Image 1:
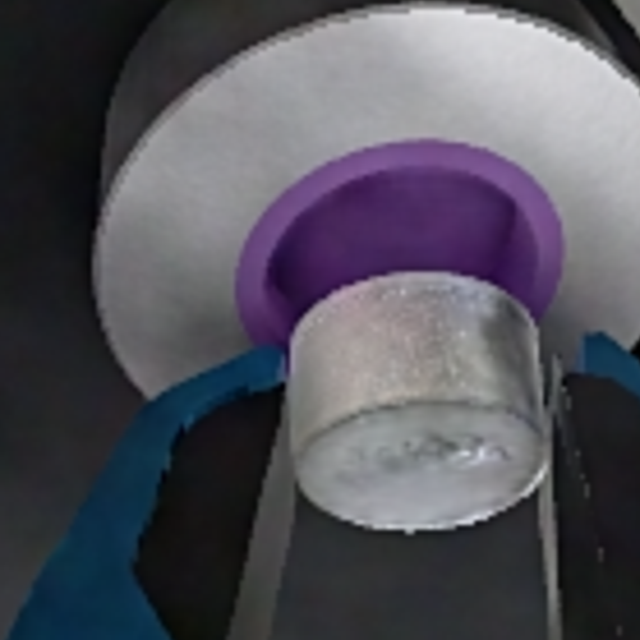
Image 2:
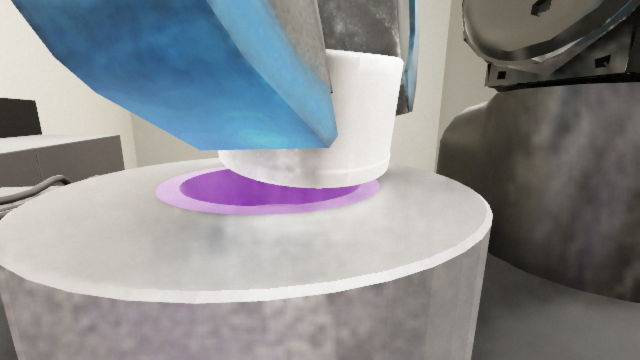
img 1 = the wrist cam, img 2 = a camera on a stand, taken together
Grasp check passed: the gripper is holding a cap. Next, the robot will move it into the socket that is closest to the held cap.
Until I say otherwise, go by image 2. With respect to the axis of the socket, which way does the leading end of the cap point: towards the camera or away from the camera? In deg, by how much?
Away, 11 degrees

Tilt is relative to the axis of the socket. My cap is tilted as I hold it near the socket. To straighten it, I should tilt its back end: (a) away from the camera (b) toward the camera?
a

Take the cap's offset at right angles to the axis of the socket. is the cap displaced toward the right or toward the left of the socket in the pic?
toward the right

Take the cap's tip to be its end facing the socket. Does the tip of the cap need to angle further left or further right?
Further right

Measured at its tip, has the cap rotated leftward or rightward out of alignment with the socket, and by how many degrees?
Leftward, 3°

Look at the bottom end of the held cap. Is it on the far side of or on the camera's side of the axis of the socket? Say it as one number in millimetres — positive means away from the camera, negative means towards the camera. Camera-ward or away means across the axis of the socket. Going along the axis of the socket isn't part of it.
-4.8

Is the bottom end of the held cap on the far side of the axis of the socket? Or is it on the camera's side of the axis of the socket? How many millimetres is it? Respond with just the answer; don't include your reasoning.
Camera's side, 4.8 mm
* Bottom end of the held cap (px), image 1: (414, 352)
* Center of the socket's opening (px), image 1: (403, 281)
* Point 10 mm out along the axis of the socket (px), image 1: (415, 321)
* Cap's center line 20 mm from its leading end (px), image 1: (421, 454)
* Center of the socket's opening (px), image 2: (274, 179)
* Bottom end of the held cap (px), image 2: (305, 153)
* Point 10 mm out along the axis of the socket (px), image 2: (273, 142)
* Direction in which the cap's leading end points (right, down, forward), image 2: [-0.08, 0.92, 0.39]
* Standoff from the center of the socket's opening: 7.6 mm
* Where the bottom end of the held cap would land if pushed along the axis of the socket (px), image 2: (305, 183)
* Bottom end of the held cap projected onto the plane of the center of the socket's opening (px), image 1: (405, 322)
